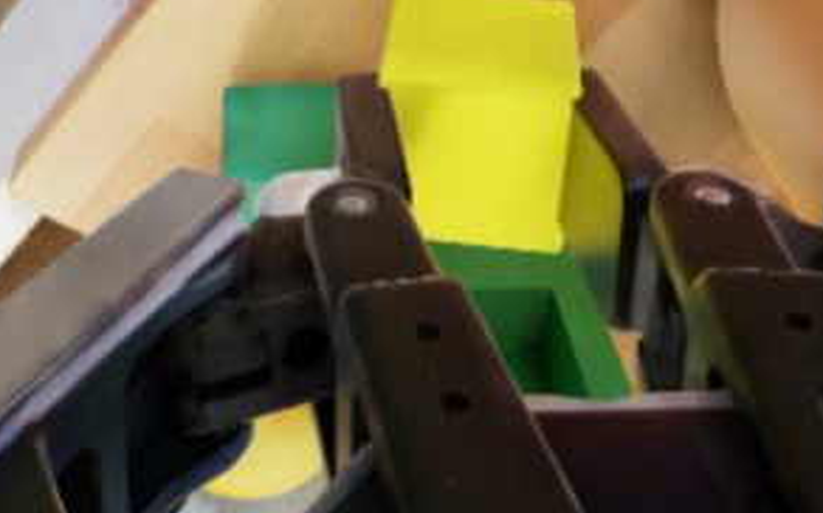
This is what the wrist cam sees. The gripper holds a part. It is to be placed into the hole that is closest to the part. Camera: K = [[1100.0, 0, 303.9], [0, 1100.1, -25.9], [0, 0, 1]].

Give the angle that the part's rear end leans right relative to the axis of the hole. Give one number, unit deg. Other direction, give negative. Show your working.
Leading end at (468, 186)
20 mm back along its center line: (477, 86)
If it were straight, that would be at (479, 86)
The difference has a component of 2.6 px left
At about 6.42 px/mm, that's 2.6 / 6.42 = 0.4 mm
Its rear end leans asin(0.4 / 20) = 1° that way, so its leading end points right
Final answer: -1
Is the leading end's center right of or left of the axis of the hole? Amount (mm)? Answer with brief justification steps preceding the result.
Leading end at (468, 186), hole at (492, 348)
Gap along the axis ≈ 42.3 mm
Pushed straight in, it lands at (448, 367)
Its miss has a component of 40.7 px left
Scale that way ≈ 5.46 px/mm
Offset = 40.7 / 5.46 = 7.5 mm
Final answer: 7.5 mm left
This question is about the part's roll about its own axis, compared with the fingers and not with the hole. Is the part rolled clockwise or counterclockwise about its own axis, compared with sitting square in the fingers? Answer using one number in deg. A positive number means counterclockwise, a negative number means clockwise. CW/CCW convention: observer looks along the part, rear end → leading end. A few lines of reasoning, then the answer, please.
Across its leading end, its midline runs from (381, 177) to (558, 195)
Square in the fingers, that would run from (381, 188) to (556, 184)
So it's rolled about 11° clockwise
Final answer: -11
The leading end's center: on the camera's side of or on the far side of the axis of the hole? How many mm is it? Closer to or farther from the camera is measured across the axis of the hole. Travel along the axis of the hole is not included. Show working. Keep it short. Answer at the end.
Leading end at (468, 186), hole at (492, 348)
Gap along the axis ≈ 42.3 mm
Pushed straight in, it lands at (448, 367)
Its miss has a component of 27.0 px towards the camera
Scale that way ≈ 4.09 px/mm
Offset = 27.0 / 4.09 = 6.6 mm
Final answer: 6.6 mm to the camera's side
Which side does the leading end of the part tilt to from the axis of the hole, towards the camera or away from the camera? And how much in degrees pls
0°
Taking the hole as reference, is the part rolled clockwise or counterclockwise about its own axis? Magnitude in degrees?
12° clockwise
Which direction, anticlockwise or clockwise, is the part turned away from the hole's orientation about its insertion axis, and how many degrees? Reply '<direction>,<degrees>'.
clockwise,12
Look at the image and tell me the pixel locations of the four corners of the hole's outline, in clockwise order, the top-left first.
(401, 291), (552, 287), (594, 412), (423, 417)
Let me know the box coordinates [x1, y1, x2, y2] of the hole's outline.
[401, 287, 594, 417]
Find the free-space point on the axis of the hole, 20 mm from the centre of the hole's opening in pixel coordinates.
(502, 268)
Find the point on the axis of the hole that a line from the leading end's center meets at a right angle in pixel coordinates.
(516, 169)
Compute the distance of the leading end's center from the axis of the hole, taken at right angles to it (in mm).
10.0
